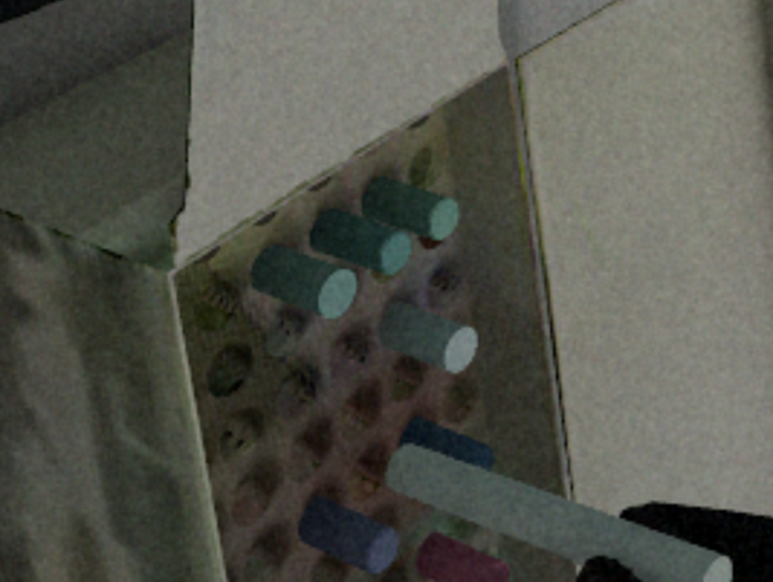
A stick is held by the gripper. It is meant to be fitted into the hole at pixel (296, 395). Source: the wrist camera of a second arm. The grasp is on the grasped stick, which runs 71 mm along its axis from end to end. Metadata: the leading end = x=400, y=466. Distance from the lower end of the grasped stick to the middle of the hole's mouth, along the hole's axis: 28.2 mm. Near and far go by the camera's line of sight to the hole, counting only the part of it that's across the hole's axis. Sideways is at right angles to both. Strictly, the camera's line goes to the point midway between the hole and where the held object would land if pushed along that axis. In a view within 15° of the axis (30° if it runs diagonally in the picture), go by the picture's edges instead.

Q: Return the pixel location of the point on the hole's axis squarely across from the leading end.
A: x=401, y=439
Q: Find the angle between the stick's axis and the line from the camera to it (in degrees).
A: 50.4°
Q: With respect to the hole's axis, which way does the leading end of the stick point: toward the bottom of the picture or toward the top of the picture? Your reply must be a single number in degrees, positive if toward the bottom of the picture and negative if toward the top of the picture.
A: 1.8
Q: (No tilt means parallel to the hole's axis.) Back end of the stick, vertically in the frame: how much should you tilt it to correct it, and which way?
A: 1.8°, down
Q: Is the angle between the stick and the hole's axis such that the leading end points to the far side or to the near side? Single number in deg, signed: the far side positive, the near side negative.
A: -0.6
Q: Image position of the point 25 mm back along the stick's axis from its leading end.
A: x=504, y=505
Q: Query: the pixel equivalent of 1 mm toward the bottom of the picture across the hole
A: 6.1
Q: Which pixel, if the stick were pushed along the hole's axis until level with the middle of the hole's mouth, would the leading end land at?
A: x=296, y=421
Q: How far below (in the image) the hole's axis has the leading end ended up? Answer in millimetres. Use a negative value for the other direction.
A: 3.9
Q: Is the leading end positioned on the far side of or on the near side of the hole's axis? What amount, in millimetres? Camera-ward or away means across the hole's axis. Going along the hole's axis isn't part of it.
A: Far side, 3.2 mm
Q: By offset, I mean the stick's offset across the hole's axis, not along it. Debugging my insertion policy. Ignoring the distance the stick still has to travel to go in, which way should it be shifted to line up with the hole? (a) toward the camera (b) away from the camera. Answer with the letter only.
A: a
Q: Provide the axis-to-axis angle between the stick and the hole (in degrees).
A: 1.9°
